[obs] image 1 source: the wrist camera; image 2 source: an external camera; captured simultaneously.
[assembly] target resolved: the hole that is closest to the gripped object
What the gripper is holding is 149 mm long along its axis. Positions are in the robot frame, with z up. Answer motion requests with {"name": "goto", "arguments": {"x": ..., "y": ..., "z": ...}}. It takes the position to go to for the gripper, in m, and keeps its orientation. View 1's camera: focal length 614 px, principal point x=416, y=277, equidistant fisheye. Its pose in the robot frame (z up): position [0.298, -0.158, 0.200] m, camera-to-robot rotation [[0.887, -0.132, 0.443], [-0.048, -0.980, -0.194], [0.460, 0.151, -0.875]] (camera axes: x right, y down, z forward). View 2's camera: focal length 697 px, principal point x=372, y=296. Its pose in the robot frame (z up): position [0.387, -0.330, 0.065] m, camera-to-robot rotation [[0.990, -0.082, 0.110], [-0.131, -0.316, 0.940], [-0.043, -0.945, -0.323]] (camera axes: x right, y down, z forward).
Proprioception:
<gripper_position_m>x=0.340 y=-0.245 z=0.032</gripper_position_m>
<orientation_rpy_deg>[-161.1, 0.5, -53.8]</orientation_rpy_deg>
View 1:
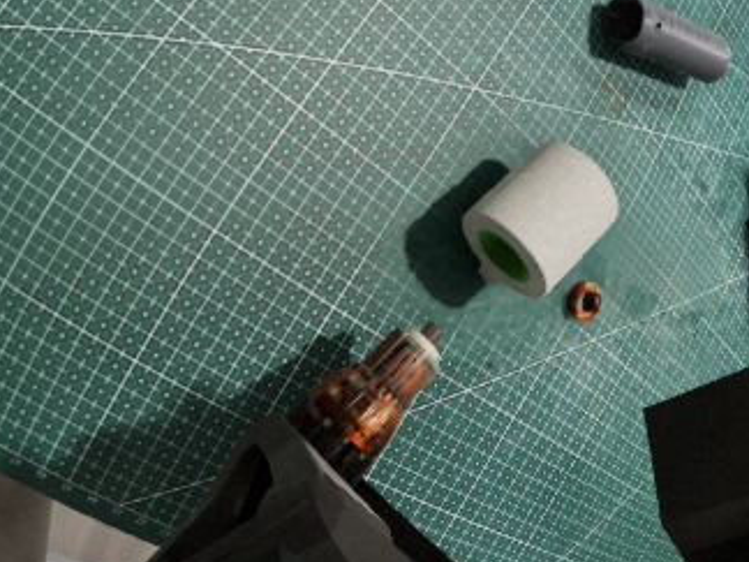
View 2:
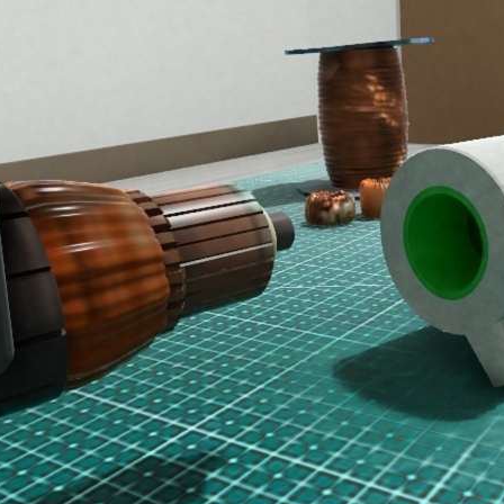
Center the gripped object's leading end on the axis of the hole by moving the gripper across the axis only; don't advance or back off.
{"name": "goto", "arguments": {"x": 0.342, "y": -0.248, "z": 0.023}}
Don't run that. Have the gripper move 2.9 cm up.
{"name": "goto", "arguments": {"x": 0.340, "y": -0.245, "z": 0.061}}
